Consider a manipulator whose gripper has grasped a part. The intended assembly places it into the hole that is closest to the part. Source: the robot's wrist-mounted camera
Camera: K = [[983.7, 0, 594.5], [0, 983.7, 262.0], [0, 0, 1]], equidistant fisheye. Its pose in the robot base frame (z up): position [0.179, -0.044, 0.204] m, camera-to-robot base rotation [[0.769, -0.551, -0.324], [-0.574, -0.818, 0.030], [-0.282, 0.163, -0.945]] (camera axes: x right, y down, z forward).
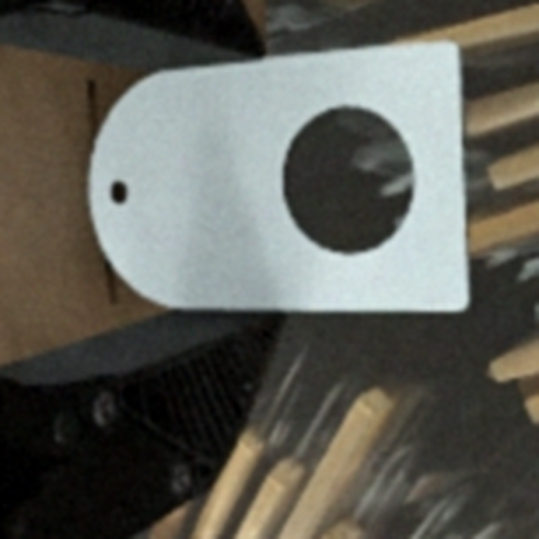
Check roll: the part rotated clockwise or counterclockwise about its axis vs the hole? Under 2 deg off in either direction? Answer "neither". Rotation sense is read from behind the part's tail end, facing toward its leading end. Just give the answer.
Clockwise
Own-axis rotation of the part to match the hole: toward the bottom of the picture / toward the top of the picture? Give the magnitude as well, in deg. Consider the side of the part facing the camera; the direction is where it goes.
4 deg down
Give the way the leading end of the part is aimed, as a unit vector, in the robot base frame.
[-0.82, 0.56, 0.09]
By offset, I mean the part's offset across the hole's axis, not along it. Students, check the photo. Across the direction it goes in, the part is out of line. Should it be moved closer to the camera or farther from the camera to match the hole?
Farther
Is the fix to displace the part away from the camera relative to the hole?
Yes
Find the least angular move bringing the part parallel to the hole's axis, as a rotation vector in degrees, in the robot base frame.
[-3, -4, 1]
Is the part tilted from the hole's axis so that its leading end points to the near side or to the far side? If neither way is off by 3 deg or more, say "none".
Near side
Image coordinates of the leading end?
(91, 194)
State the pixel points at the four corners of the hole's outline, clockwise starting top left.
(86, 80), (94, 80), (118, 304), (110, 306)
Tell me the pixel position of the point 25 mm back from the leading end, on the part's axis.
(179, 188)
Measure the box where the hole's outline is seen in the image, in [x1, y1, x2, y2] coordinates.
[86, 80, 118, 306]
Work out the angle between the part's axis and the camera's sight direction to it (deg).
49
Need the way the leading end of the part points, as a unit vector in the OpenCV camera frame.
[-0.98, 0.01, 0.20]
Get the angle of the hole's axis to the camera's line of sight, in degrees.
45
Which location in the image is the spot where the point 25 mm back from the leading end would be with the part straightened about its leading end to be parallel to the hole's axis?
(173, 187)
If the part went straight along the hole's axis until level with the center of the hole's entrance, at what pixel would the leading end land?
(86, 194)
